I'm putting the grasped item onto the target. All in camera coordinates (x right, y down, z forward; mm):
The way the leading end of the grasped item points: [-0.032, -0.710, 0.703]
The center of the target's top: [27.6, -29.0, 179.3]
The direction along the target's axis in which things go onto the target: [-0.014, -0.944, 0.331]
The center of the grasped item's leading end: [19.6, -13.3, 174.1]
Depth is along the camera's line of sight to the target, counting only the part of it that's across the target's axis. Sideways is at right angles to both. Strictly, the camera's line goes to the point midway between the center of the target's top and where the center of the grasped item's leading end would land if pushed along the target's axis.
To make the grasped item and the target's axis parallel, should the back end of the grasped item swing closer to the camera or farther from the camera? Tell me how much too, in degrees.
farther, 25°

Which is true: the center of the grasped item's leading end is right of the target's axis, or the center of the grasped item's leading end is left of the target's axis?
left

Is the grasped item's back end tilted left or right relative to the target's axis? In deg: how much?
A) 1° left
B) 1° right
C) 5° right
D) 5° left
C
